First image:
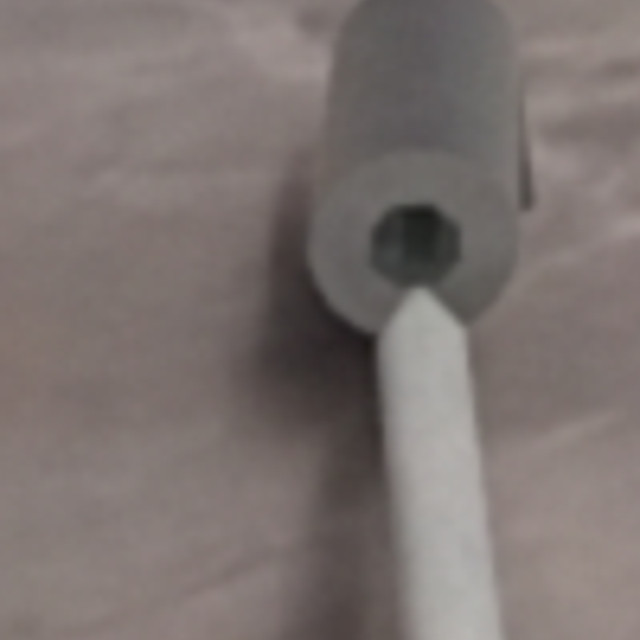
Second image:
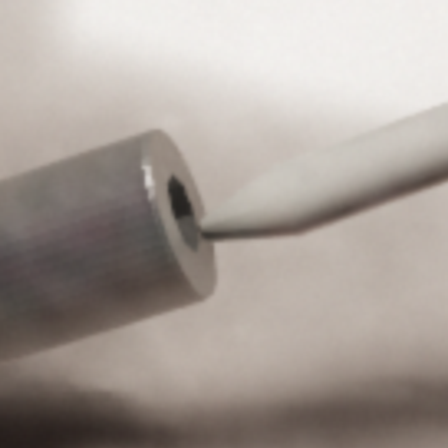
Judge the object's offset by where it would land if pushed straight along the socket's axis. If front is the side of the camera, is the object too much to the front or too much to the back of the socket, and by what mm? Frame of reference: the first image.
Too much to the back, 4.2 mm.
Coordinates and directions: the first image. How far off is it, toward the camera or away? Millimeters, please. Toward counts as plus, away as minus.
-4.2 mm
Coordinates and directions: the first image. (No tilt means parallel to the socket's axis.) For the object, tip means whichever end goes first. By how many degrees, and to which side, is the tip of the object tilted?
3° to the left
